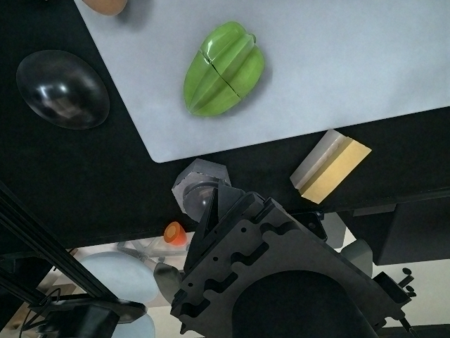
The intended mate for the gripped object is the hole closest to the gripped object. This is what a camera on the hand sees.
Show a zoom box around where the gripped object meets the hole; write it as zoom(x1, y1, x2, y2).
zoom(150, 130, 260, 240)
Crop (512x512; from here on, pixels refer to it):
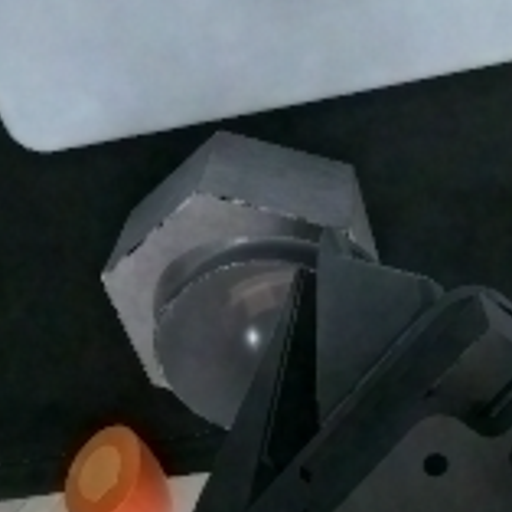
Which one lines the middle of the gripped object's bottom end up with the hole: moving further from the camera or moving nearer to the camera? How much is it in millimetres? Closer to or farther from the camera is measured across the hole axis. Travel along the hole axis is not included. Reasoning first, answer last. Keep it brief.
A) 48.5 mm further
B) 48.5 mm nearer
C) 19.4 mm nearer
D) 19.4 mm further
Leading end at [286, 278], hole at [245, 313]
Gap along the axis ≈ 7.8 mm
Pushed straight in, it lands at [289, 259]
Its miss has a component of 60.4 px nearer to the camera
Scale that way ≈ 3.12 px/mm
Offset = 60.4 / 3.12 = 19.4 mm
So: D
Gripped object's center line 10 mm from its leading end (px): [282, 306]
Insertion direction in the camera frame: [0.02, -0.51, 0.86]
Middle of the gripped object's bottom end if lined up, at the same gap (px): [241, 333]
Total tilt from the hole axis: 2°
